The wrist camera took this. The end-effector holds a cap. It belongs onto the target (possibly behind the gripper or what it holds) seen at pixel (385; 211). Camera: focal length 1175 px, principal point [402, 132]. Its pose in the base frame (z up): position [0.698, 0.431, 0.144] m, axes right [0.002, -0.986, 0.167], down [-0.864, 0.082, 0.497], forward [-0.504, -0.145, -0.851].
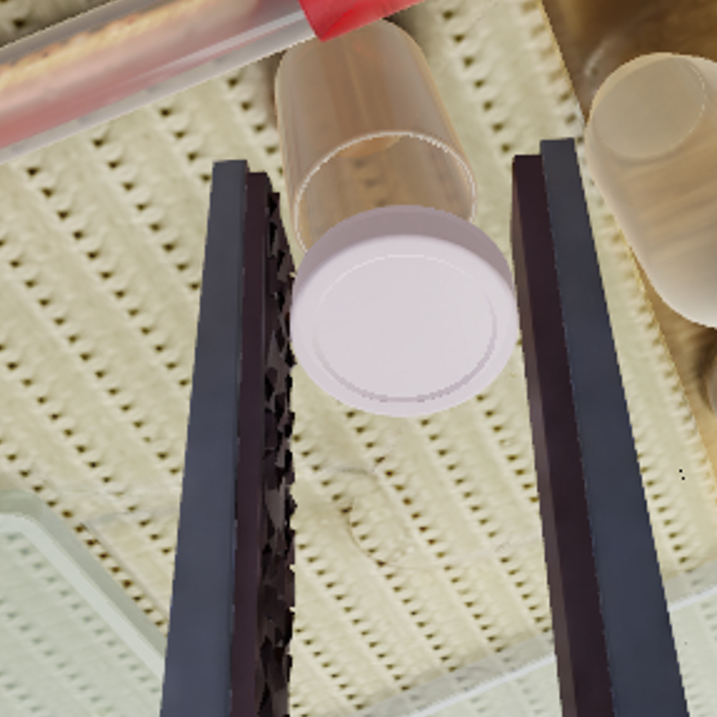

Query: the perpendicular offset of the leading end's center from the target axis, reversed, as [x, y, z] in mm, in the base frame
[4.1, 0.2, 0.0]
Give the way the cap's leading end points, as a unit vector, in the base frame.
[-0.03, -0.16, -0.99]
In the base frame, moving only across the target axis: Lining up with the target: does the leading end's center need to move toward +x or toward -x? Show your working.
Move to the right ≈ 0.7 mm, along [0.21, -0.98, 0.00]
Move away from the viewer ≈ -4.1 mm, along [-0.98, -0.21, 0.00]
x: 0.7 × 0.21 + -4.1 × -0.98 = 4.2 mm
Answer: +x
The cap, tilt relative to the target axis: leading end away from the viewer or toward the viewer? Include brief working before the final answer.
Leading end at [403, 298]
10 mm back along its center line: [403, 359]
If it were straight, that would be at [420, 360]
The difference has a component of 4.9 px toward the viewer
At about 7.65 px/mm, that's 4.9 / 7.65 = 0.6 mm
Its tail end leans asin(0.6 / 10) = 3° that way, so its leading end points away from the viewer
Answer: Away
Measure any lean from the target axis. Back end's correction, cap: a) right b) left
a
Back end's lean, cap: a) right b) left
b
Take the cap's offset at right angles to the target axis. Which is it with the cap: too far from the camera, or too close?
Too far from the camera, 4.1 mm.
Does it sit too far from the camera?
Yes.
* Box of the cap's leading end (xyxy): [292, 203, 514, 384]
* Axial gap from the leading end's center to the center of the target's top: 10.4 mm
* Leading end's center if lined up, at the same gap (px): [401, 267]
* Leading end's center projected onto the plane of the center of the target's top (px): [388, 241]
